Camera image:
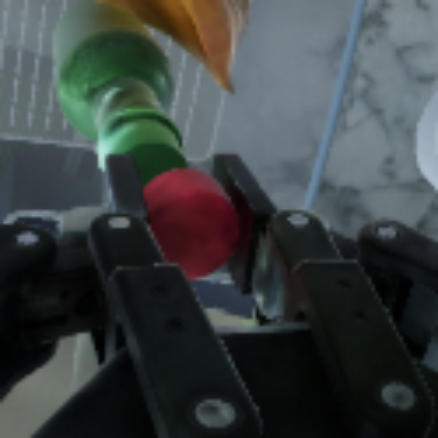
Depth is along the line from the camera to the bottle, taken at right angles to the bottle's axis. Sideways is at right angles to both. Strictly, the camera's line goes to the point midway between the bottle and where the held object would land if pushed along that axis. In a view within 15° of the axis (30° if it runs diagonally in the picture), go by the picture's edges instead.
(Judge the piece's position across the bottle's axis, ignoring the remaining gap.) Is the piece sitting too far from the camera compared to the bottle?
Yes
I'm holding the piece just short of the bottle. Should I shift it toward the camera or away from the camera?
I should shift it toward the camera.
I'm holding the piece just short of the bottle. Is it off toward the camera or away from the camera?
It's off away from the camera.
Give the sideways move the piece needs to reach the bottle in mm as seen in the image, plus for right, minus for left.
-4 mm
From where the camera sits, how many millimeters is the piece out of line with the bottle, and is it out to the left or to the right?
4 mm, to the right
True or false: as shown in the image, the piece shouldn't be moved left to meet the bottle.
False
